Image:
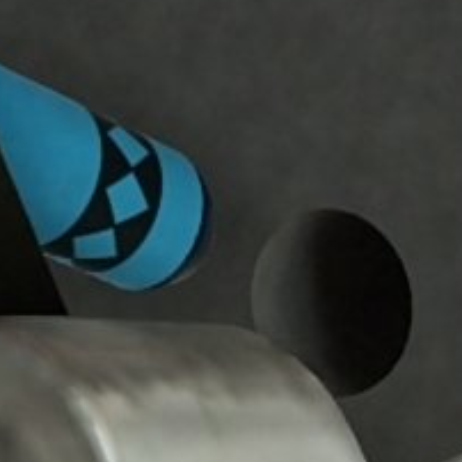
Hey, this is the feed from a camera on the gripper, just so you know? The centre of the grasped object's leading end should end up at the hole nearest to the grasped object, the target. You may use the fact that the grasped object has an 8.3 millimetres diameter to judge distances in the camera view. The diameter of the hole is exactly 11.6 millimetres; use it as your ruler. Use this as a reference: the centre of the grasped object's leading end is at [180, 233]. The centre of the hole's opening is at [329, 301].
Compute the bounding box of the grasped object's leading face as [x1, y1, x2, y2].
[133, 173, 228, 294]
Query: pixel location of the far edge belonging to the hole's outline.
[251, 301]
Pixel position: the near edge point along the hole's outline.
[412, 302]
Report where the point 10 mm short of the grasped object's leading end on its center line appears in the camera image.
[64, 180]
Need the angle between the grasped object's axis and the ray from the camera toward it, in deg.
44
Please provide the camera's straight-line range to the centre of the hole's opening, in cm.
14.7 cm
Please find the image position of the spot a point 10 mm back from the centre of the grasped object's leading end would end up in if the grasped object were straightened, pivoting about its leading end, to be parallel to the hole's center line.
[79, 231]
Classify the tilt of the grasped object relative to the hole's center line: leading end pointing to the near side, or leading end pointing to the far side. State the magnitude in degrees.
8° to the near side
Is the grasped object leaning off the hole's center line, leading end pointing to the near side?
yes
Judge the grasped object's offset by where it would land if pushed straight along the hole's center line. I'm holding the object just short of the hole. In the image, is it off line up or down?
up
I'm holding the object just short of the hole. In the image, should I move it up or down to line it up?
down
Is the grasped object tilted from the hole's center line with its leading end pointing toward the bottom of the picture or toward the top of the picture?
down
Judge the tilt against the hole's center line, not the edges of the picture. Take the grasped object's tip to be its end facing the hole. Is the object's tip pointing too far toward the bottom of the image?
Yes
